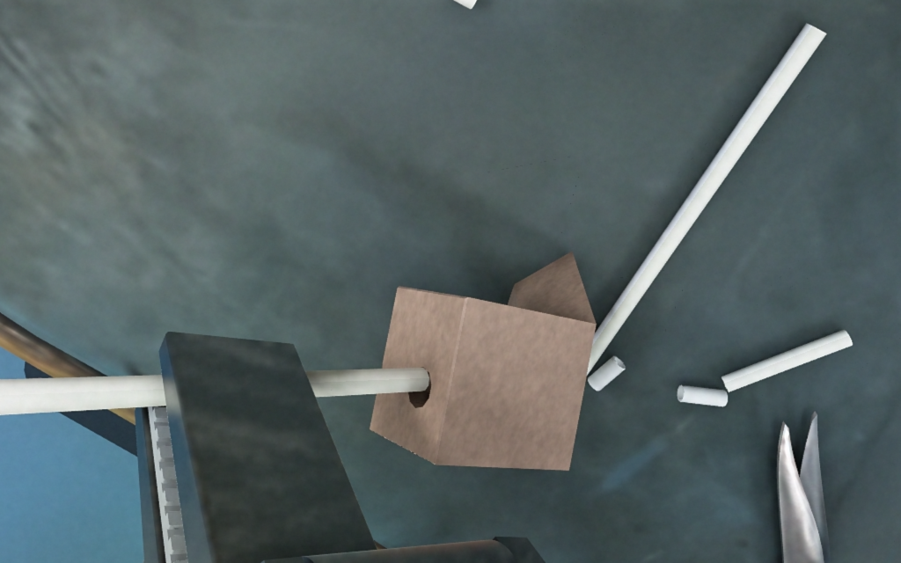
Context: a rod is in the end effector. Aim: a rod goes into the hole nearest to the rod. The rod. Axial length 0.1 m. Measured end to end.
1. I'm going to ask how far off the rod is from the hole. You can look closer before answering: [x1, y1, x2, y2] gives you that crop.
[290, 300, 480, 490]
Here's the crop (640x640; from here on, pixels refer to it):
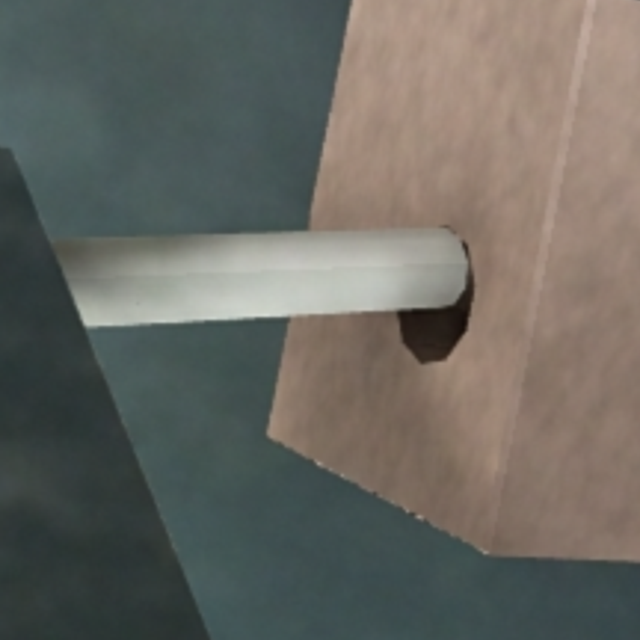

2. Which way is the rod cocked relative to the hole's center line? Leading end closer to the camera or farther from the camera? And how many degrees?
Farther, 6.8 degrees

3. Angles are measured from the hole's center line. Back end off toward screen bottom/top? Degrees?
Toward screen bottom, 7.2°

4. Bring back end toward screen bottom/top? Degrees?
Toward screen top, 7.2°

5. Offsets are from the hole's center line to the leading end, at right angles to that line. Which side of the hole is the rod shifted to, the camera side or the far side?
The camera side, 2 mm.

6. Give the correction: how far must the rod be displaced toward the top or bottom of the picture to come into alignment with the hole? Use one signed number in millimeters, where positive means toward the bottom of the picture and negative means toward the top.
+2 mm

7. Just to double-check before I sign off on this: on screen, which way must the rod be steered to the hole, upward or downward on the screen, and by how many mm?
Downward, 2 mm
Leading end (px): x=442, y=267
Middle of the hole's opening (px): x=434, y=294
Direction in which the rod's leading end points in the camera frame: [0.74, 0.06, 0.67]
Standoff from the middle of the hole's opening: 1 mm
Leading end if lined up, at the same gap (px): x=426, y=293
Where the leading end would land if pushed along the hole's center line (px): x=450, y=268
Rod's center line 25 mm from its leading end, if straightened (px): x=102, y=225
